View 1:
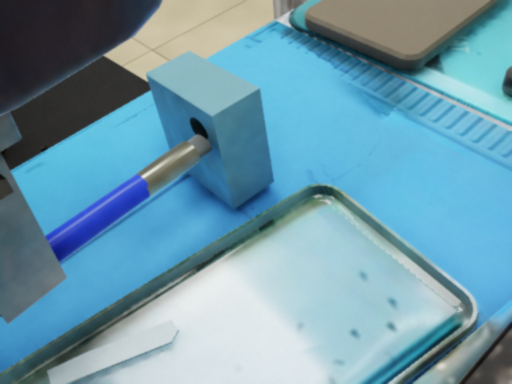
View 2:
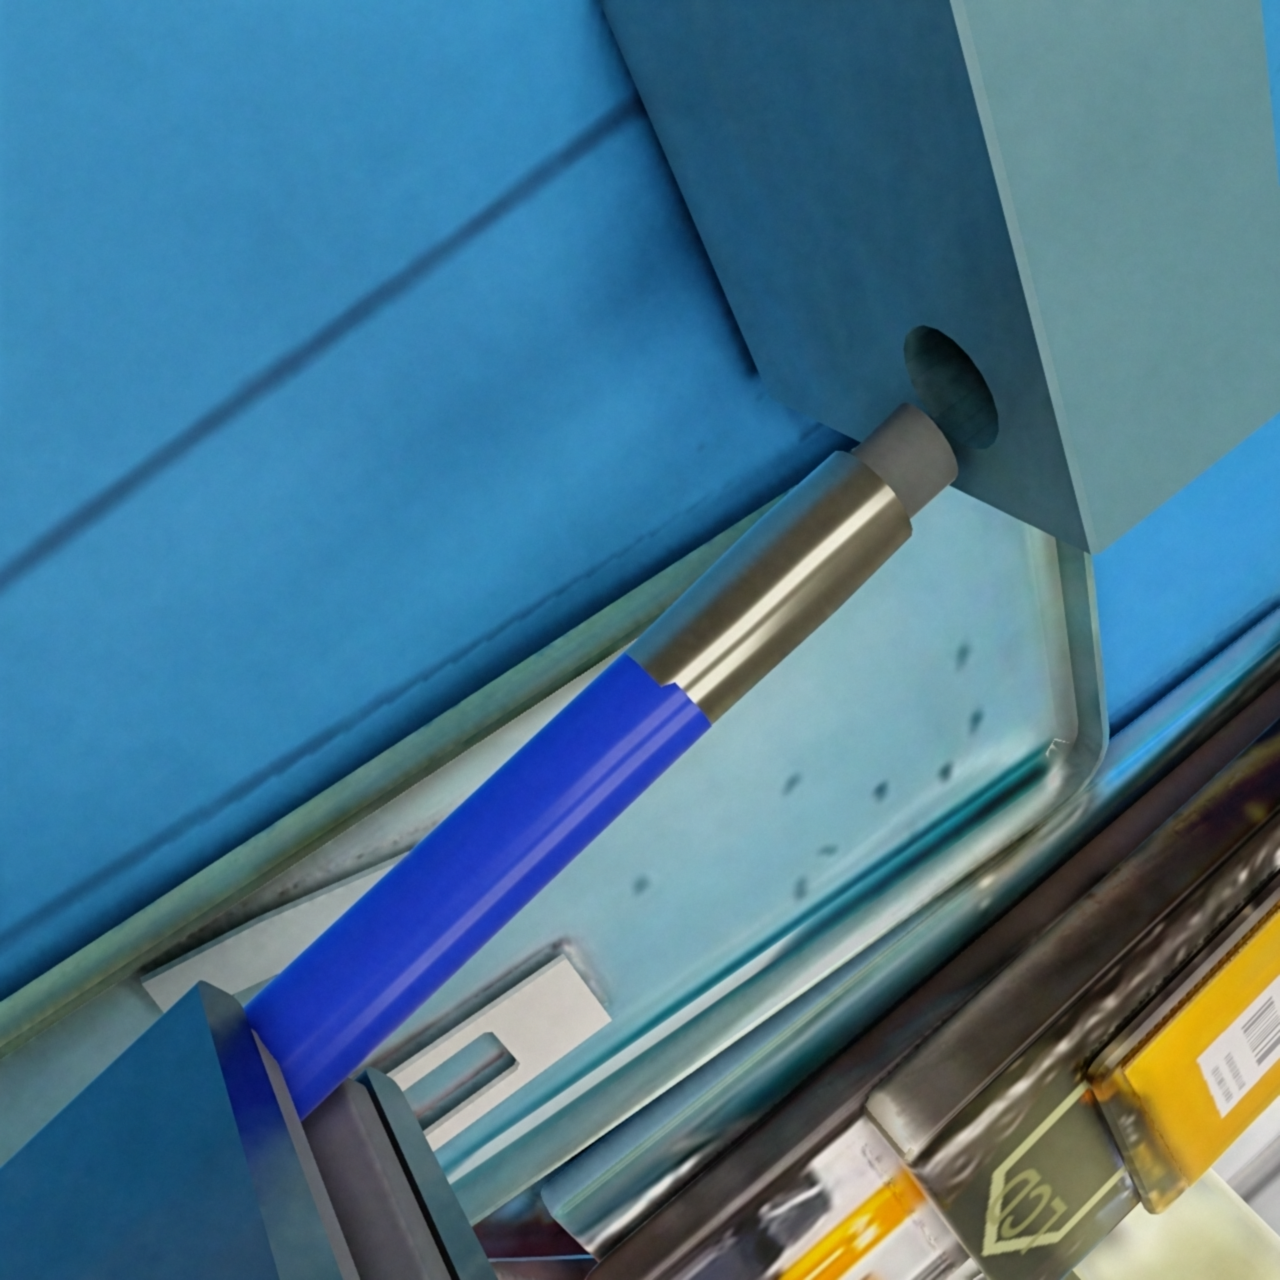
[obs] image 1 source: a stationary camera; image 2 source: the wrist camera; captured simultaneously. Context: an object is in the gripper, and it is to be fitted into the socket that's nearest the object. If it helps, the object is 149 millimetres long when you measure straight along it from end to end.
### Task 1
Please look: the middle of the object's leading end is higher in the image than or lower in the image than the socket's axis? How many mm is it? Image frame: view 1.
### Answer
4.5 mm lower

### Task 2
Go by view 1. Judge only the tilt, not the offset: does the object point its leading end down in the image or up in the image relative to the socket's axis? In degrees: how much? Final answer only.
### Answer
3° up

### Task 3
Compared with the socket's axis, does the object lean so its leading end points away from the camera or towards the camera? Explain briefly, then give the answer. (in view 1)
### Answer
If it were straight, the object would be seen about 68° from end-on
It's seen about 62° from end-on
Its tail end leans 68 - 62 = 6° towards the camera, so its leading end points away from the camera
So: away

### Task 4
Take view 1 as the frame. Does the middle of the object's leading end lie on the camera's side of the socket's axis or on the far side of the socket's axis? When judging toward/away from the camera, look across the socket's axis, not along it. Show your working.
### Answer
View 1: leading end at (203, 142), socket at (199, 130)
View 2: leading end at (927, 442), socket at (949, 388)
Let g be the gap along the axis, d the offset away from view 1's camera, and s the offset downward in view 1
s ≈ 4.5 mm
In view 1 it looks 0.9 mm out along the axis: 0.93 g + 0.37 d = 0.9
In view 2 it looks 2.3 mm across the axis (down is positive): -1.0 d + 0.05 s = 2.3
Solving: g = 1.8 mm, d = -2.1 mm
So: camera's side
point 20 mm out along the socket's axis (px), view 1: (151, 158)
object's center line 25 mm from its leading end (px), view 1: (147, 182)
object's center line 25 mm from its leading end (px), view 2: (691, 666)
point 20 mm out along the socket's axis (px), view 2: (735, 548)
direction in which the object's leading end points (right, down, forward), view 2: [0.73, -0.68, 0.08]
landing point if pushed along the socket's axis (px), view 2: (946, 428)
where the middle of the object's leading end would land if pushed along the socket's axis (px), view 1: (207, 140)

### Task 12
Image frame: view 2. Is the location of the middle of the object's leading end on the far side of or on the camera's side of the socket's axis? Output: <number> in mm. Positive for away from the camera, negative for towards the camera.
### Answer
4.4

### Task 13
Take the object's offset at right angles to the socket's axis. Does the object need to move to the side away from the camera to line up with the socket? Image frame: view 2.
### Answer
No

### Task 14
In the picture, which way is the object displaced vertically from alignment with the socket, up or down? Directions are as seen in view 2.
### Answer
Down
